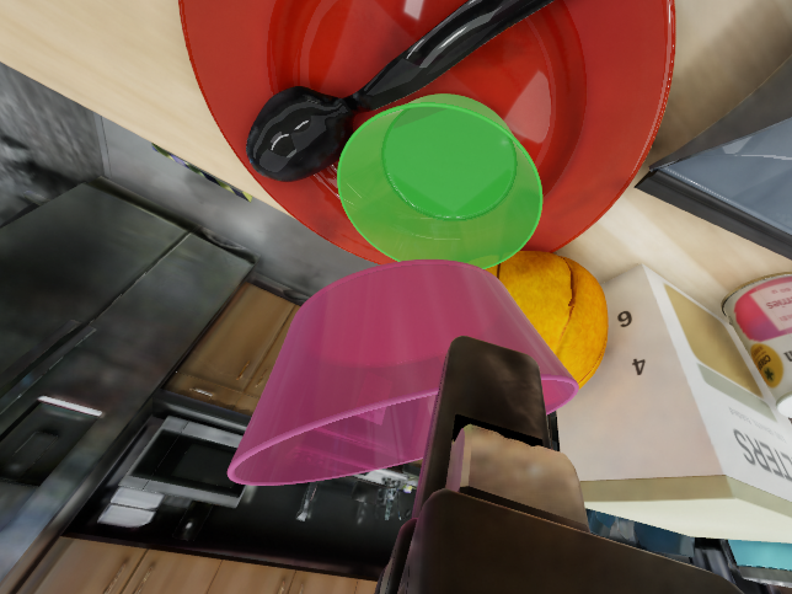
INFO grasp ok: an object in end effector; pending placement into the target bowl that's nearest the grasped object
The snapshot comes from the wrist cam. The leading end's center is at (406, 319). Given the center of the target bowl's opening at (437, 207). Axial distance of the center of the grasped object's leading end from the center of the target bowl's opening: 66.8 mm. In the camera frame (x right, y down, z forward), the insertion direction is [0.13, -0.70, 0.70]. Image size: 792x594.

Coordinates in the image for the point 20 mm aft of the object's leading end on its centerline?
(412, 362)

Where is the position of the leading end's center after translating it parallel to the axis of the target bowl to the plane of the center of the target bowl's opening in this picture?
(431, 225)

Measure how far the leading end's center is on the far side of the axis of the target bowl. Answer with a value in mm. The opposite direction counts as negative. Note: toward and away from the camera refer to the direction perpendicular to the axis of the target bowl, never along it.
15

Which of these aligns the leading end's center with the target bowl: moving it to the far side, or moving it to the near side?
near side

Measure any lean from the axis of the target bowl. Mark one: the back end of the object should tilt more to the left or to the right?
left

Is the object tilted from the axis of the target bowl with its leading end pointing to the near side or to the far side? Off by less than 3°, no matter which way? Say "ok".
ok
